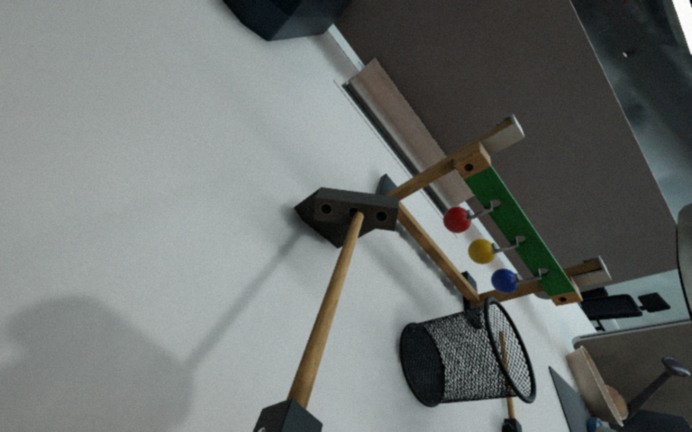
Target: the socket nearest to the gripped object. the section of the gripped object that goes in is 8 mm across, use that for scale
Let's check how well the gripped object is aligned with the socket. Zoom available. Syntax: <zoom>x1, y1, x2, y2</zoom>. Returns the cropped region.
<zoom>300, 180, 400, 280</zoom>
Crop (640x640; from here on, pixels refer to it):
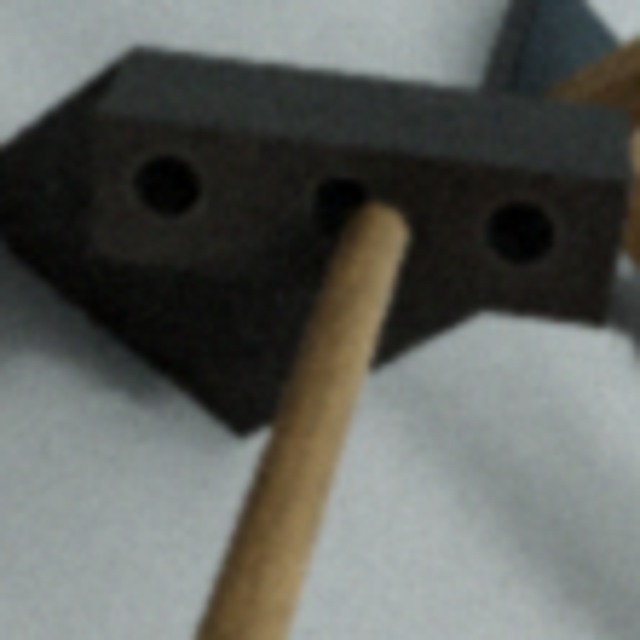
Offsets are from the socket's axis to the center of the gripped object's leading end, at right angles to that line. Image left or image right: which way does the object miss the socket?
Image right
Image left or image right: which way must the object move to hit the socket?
Image left
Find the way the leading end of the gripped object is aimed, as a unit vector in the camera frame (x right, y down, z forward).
[0.19, -0.46, 0.87]
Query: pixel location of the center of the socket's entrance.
(341, 209)
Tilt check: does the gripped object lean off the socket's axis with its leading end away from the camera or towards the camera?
towards
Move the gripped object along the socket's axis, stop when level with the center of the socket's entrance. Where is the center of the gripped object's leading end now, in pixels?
(379, 216)
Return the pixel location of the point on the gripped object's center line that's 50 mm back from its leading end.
(305, 444)
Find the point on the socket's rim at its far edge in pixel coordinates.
(334, 239)
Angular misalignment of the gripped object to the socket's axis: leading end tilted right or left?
right
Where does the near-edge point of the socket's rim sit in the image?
(349, 179)
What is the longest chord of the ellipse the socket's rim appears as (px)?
69 px
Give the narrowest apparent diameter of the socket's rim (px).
62 px
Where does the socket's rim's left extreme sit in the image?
(308, 201)
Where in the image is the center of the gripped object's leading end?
(377, 227)
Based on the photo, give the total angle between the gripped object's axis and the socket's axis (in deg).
4 degrees
